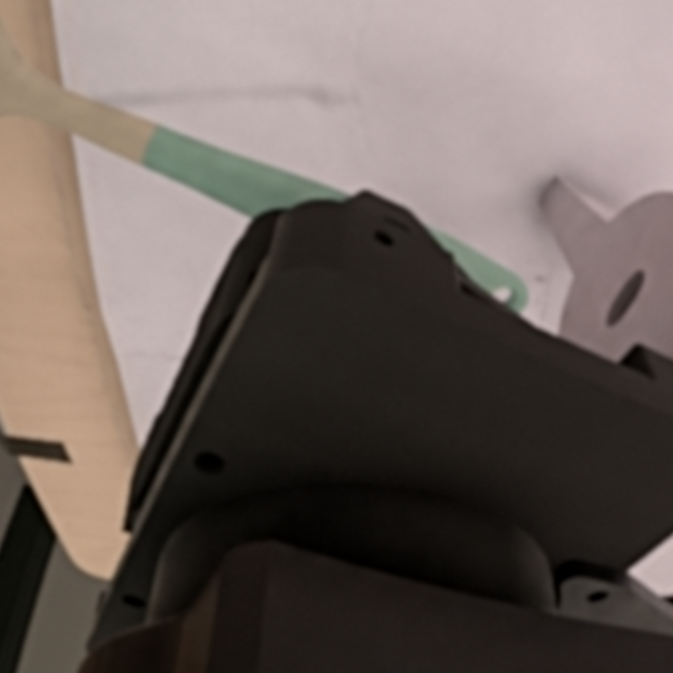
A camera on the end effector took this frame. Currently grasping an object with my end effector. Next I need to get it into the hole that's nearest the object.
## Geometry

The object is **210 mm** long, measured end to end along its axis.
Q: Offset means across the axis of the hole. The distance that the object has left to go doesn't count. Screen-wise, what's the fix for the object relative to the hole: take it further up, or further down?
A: Take it further up on the screen.

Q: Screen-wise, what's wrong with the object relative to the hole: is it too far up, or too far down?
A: It's too far down on the screen.

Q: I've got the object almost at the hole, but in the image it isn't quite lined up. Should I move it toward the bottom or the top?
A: top
